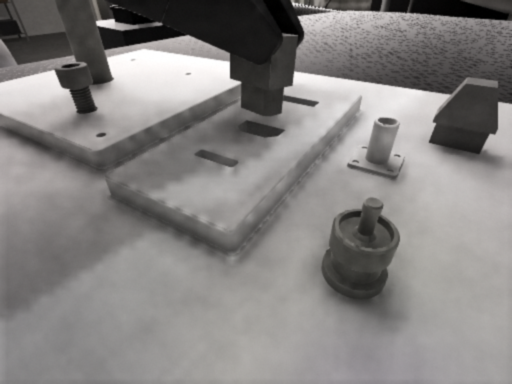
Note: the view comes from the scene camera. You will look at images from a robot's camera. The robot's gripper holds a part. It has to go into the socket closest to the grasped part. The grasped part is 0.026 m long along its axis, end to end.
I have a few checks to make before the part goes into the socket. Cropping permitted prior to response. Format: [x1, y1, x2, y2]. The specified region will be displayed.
[200, 50, 330, 180]
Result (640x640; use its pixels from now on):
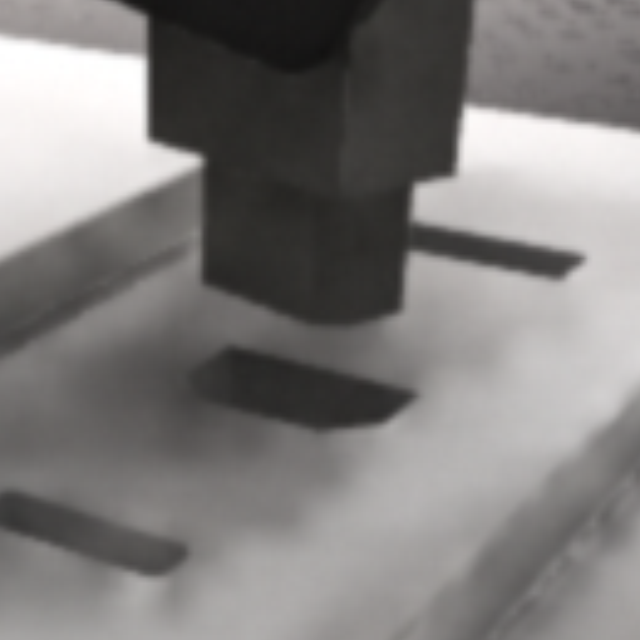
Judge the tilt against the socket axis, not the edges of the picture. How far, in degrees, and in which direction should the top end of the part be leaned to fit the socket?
3° to the left
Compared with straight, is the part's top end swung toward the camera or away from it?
The top end is swung away from the camera.
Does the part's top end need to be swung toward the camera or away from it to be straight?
The top end needs to be swung toward the camera.
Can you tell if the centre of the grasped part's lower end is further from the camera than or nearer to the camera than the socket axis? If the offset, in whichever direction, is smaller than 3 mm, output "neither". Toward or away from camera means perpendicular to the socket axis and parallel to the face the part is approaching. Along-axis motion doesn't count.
neither
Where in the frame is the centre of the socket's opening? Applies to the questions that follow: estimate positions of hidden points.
(291, 389)
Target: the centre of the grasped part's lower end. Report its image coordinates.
(291, 293)
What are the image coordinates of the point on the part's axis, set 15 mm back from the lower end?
(301, 90)
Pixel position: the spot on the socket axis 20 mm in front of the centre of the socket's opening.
(290, 136)
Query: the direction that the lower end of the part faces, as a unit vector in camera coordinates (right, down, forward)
[-0.04, 0.84, 0.55]
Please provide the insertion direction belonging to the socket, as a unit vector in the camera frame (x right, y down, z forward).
[0.01, 0.80, 0.60]
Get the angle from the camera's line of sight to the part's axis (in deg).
73°
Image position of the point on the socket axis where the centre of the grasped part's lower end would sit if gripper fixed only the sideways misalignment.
(291, 295)
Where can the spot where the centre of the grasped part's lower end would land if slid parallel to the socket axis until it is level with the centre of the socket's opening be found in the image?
(291, 387)
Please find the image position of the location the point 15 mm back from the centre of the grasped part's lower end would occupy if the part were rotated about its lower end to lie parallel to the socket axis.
(291, 93)
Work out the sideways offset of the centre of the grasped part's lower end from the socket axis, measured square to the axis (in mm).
0 mm
